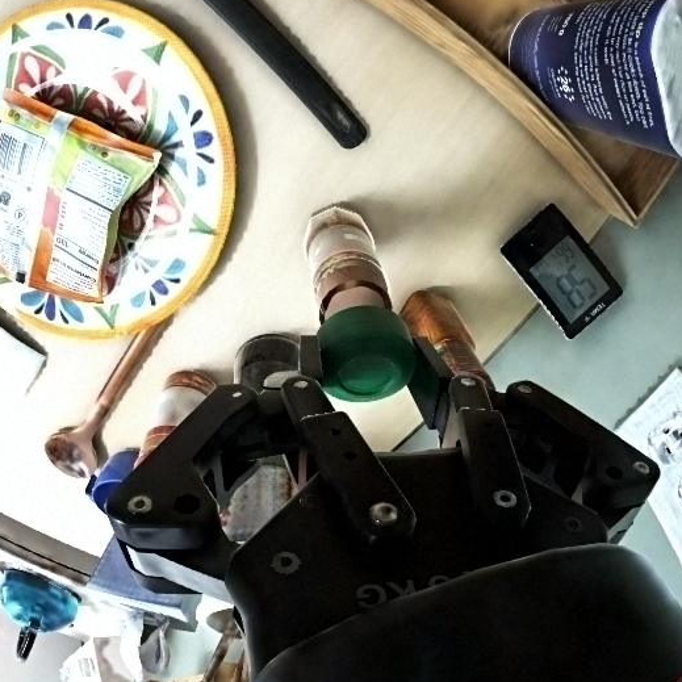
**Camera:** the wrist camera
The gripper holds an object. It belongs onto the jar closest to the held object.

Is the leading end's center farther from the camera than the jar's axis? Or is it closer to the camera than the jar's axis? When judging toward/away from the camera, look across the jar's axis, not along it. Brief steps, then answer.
Leading end at (362, 342), jar at (355, 314)
Gap along the axis ≈ 26.2 mm
Pushed straight on, it lands at (354, 310)
Its miss has a component of 3.8 px closer to the camera
Scale that way ≈ 1.79 px/mm
Offset = 3.8 / 1.79 = 2.1 mm
So: Closer
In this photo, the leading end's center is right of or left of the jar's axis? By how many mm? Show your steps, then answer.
Leading end at (362, 342), jar at (355, 314)
Gap along the axis ≈ 26.2 mm
Pushed straight on, it lands at (354, 310)
Its miss has a component of 0.6 px left
Scale that way ≈ 2.11 px/mm
Offset = 0.6 / 2.11 = 0.3 mm
So: 0.3 mm left
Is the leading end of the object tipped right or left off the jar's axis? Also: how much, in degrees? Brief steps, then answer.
Leading end at (362, 342)
10 mm back along its center line: (364, 359)
If it were straight, that would be at (365, 356)
The difference has a component of 1.4 px left
At about 2.49 px/mm, that's 1.4 / 2.49 = 0.6 mm
Its rear end leans asin(0.6 / 10) = 3° that way, so its leading end points right
So: 3° right
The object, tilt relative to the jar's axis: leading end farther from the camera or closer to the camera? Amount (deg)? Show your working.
If it were straight, the object would be seen about 36° from end-on
It's seen about 44° from end-on
Its rear end leans 44 - 36 = 8° farther from the camera, so its leading end points closer to the camera
So: 8° closer
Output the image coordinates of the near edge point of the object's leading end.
(352, 306)
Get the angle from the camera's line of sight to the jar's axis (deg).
32
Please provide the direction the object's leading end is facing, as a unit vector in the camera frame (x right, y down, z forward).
[-0.02, -0.65, 0.76]
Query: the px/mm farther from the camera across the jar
1.8
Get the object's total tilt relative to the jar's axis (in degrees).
9
